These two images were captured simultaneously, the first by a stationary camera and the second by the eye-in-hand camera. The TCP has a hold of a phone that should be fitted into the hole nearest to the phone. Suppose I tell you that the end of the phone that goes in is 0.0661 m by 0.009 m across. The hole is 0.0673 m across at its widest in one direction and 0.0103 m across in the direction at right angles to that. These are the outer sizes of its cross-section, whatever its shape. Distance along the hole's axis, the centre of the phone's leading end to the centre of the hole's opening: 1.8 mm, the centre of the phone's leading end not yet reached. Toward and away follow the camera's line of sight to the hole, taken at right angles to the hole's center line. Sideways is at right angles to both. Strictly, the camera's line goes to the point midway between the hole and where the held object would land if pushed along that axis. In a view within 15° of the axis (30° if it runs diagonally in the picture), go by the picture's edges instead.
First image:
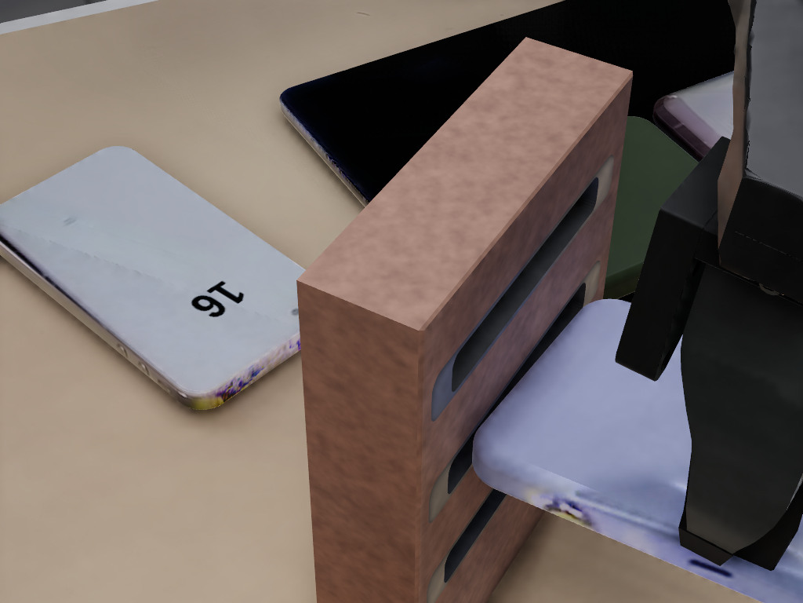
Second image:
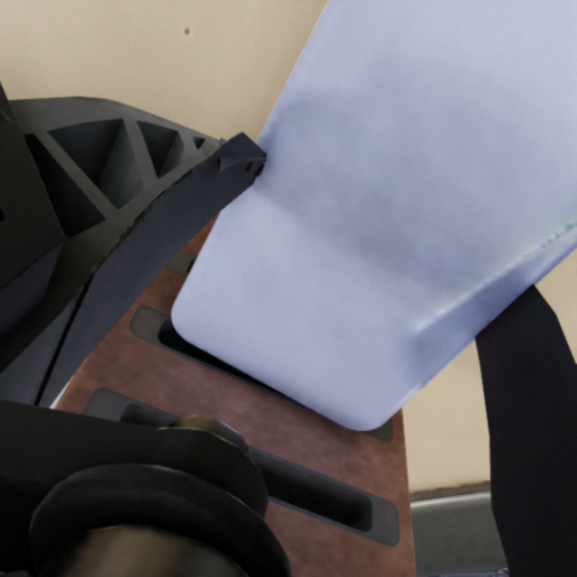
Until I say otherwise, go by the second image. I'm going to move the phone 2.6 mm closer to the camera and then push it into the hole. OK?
Not yet. That move goes the wrong way. Swing the phone's rear end 3° farther from the camera, pivoting on its leading end. Roll it 6° counterclockwise, as seen from its rear end. Shift the phone 2.6 mm farther from the camera. Then slide it straight in.
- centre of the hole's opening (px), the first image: (520, 381)
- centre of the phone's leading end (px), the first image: (530, 375)
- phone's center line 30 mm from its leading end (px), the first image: (654, 423)
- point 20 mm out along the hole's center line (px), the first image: (602, 415)
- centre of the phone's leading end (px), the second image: (269, 377)
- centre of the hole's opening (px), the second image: (269, 375)
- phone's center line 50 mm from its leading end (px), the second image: (364, 254)
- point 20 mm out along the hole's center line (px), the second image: (301, 330)
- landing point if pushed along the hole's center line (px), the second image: (266, 381)
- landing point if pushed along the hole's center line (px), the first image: (522, 372)
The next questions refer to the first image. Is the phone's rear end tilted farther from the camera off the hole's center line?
no
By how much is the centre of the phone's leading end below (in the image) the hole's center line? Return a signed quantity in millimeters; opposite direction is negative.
-2.1
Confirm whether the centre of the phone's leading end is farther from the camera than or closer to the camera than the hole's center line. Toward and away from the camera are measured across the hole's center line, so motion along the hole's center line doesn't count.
closer
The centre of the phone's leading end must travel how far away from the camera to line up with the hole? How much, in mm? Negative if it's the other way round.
+1.5
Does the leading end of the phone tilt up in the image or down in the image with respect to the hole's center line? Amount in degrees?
down, 1°
